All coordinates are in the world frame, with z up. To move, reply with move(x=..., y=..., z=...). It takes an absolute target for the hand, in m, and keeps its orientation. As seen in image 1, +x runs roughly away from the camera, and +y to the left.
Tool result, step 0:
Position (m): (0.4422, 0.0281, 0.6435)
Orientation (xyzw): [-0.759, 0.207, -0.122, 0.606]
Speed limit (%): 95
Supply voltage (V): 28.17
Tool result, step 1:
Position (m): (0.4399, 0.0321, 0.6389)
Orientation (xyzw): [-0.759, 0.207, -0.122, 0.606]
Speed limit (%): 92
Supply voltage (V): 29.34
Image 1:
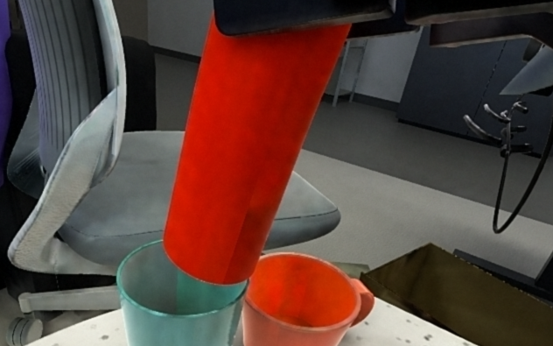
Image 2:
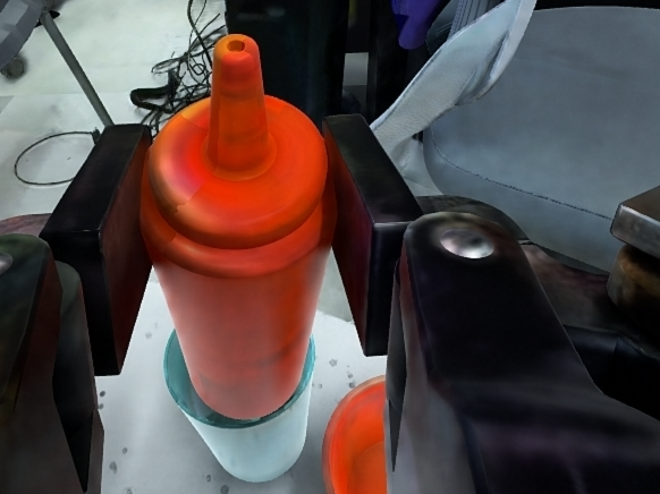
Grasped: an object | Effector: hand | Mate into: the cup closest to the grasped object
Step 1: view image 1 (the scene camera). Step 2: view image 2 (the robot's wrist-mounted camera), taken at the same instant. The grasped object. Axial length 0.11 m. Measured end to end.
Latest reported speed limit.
92%
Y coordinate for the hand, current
0.0321
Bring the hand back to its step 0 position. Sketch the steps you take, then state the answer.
Now at (0.4399, 0.0321, 0.6389)
Move by (0.0023, -0.0040, 0.0046)
x: 0.4399 + 0.0023 = 0.4422
y: 0.0321 - 0.0040 = 0.0281
z: 0.6389 + 0.0046 = 0.6435
Answer: move(x=0.4422, y=0.0281, z=0.6435)
